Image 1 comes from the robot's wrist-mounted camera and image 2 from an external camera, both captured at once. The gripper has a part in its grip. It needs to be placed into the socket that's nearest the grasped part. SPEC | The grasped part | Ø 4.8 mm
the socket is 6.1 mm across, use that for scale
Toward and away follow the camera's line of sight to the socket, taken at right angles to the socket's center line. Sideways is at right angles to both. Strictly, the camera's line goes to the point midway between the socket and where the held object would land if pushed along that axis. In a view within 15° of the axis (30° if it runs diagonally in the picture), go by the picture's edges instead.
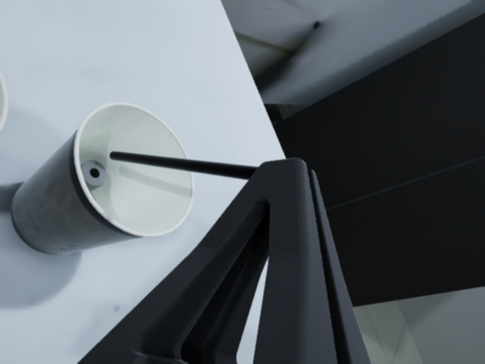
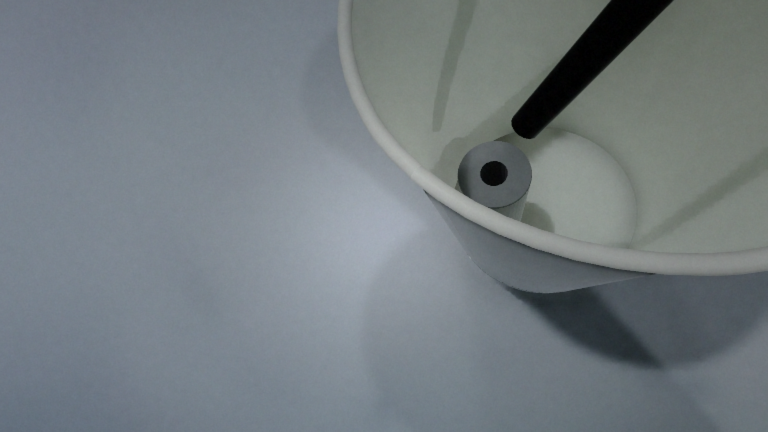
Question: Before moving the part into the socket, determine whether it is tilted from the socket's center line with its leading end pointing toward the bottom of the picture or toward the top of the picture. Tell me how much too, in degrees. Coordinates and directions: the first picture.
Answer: 17 degrees up

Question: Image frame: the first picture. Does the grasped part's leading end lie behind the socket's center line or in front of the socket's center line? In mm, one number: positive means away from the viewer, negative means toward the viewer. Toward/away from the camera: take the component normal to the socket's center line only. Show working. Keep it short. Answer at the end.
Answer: The first picture: leading end at [113, 155], socket at [94, 173]
The second picture: leading end at [525, 125], socket at [493, 173]
Let g be the gap along the axis, d the offset away from the first picture's camera, and s the offset downward in the first picture
s ≈ -1.9 mm
In the first picture it looks 13.1 mm out along the axis: 0.61 g + 0.8 d + 0.01 s = 13.1
In the second picture it looks 4.6 mm across the axis (right is positive): -0.94 d + 0.33 s = 4.6
Solving: g = 28.8 mm, d = -5.6 mm
Answer: -5.6

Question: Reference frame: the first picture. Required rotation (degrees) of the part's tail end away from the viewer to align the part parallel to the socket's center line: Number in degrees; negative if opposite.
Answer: 22
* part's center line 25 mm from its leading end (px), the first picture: [136, 158]
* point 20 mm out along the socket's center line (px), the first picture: [113, 160]
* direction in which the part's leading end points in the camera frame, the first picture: [-0.69, -0.11, 0.71]
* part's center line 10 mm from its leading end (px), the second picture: [565, 81]
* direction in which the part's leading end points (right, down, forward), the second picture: [-0.21, 0.38, 0.90]
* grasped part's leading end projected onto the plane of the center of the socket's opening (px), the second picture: [514, 188]
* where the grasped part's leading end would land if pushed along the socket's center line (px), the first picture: [85, 174]

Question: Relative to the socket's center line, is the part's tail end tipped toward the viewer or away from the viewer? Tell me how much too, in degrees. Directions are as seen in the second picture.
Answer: 11 degrees away

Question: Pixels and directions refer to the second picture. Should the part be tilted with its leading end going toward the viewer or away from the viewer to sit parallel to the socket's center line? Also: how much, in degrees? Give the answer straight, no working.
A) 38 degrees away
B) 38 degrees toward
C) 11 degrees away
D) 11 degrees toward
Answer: C

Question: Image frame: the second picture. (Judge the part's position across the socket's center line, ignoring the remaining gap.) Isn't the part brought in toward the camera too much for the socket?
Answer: Yes

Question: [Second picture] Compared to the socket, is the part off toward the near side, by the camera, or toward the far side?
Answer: Toward the near side, 3.3 mm.
